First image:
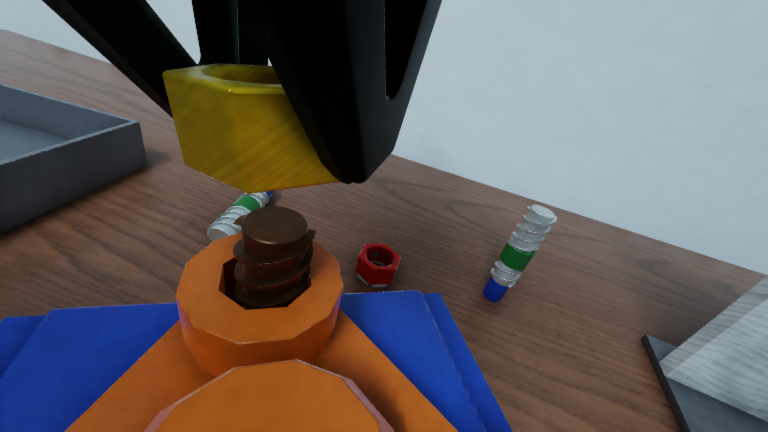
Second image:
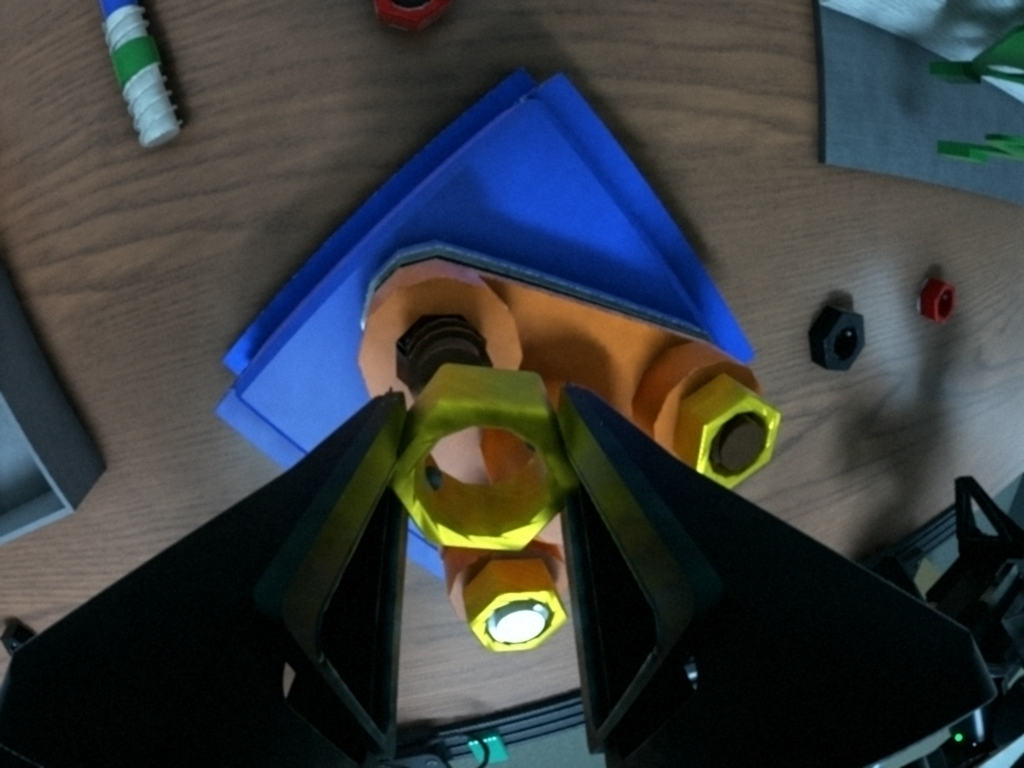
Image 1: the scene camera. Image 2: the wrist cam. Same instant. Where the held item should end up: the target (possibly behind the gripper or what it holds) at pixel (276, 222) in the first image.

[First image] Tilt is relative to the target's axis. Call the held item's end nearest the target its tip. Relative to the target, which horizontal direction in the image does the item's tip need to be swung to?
Left

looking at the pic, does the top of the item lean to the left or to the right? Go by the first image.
left

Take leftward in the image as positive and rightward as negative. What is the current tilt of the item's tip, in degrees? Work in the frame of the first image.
-7°

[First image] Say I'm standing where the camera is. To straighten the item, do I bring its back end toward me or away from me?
Toward

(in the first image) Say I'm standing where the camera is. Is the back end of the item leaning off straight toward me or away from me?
Away

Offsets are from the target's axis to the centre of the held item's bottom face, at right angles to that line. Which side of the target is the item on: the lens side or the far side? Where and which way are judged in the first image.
the lens side
